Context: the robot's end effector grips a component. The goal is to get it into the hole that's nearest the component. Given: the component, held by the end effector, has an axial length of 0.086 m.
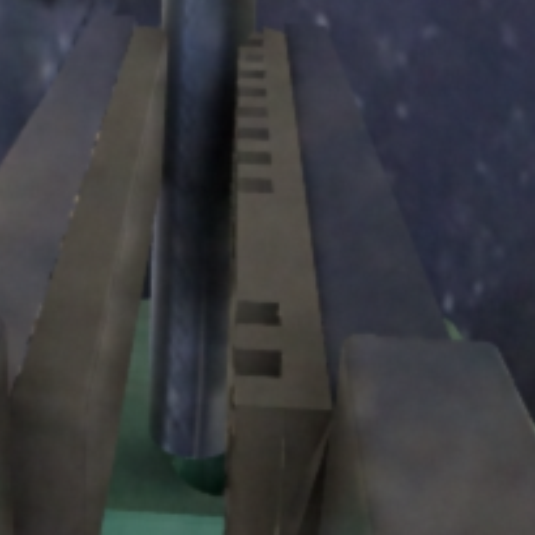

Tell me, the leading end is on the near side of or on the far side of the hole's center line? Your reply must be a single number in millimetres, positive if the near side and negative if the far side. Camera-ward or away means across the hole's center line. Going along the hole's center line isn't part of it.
-0.1
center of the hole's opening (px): [223, 466]
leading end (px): [193, 437]
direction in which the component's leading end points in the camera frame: [-0.04, 0.99, 0.11]
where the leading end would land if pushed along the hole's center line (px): [191, 464]
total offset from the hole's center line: 2.8 mm
